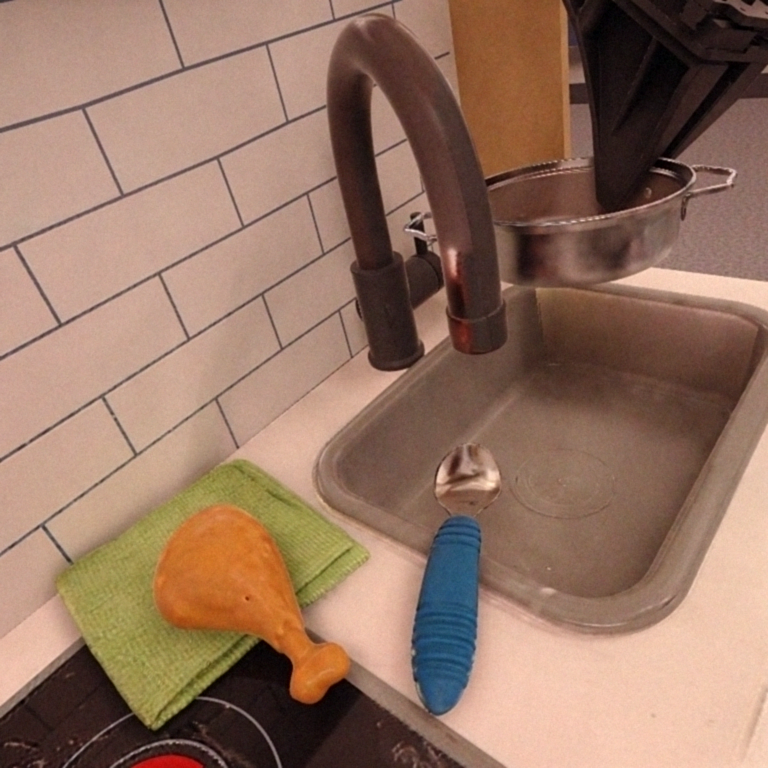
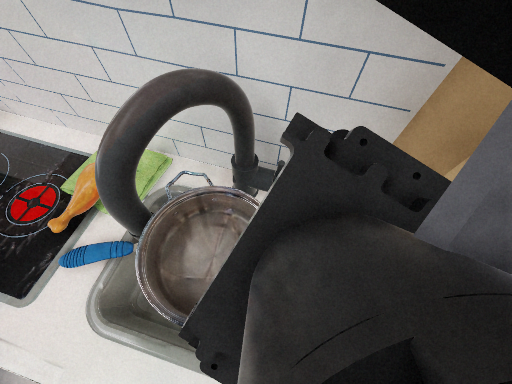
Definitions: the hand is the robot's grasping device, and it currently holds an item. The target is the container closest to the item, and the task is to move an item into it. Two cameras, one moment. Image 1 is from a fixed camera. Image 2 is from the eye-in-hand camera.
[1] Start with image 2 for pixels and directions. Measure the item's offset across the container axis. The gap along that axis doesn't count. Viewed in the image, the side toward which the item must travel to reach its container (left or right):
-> Left
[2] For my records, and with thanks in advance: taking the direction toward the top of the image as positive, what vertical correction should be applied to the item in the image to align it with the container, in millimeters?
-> +6.3 mm
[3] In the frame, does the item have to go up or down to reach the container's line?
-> It has to go up in the frame.
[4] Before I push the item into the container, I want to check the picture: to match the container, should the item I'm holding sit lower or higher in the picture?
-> higher
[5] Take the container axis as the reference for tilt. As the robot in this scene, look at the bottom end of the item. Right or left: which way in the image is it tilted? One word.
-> left
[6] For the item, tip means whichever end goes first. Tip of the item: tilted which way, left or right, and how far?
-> 4° to the left
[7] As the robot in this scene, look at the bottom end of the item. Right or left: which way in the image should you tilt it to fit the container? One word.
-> right
